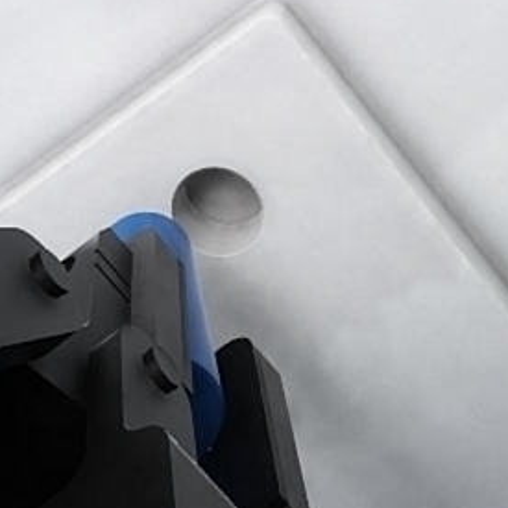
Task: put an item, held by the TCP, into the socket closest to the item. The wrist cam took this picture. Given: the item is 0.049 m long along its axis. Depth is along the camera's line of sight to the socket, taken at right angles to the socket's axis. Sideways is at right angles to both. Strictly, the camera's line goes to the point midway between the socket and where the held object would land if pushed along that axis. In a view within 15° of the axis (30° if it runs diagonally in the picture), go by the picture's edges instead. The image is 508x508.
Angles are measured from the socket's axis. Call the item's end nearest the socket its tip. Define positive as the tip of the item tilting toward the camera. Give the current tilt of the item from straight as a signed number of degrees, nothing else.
-8
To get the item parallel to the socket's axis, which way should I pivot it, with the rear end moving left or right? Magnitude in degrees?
Left, 13°
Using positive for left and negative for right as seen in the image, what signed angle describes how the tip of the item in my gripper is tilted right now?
13°
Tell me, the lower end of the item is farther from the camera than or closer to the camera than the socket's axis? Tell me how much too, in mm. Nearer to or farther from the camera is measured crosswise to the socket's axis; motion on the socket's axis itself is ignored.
Farther, 3.4 mm
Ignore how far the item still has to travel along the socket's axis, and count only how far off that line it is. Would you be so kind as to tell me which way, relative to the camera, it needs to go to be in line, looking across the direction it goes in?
Toward the camera
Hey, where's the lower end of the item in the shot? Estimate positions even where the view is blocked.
(144, 256)
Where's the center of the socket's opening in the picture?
(217, 212)
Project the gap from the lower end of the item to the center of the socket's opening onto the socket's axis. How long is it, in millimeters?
19.6 mm
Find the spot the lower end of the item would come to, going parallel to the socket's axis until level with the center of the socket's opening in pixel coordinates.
(166, 208)
